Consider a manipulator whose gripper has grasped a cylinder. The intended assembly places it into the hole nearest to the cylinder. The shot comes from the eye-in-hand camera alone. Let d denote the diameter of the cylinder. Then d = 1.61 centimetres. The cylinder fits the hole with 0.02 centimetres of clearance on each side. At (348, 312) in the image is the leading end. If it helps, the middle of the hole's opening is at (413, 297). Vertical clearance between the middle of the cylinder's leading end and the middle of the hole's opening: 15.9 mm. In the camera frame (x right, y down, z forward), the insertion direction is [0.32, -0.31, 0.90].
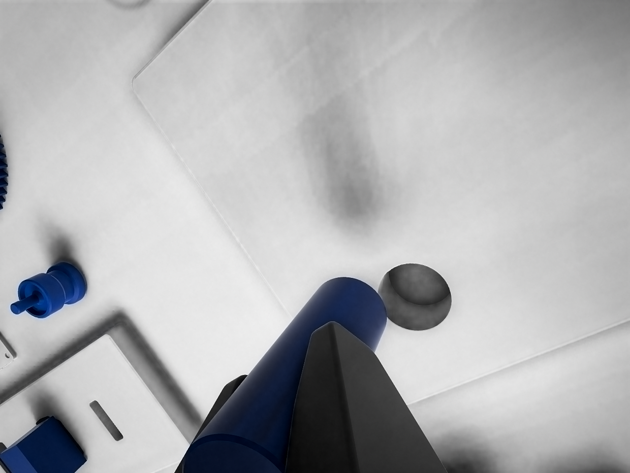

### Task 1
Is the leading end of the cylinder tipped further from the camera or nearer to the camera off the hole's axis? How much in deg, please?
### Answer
0 deg
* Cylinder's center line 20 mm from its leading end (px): (318, 362)
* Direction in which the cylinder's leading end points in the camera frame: [0.33, -0.30, 0.90]
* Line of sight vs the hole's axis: 26 deg
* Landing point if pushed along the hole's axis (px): (366, 282)
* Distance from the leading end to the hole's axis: 11.5 mm
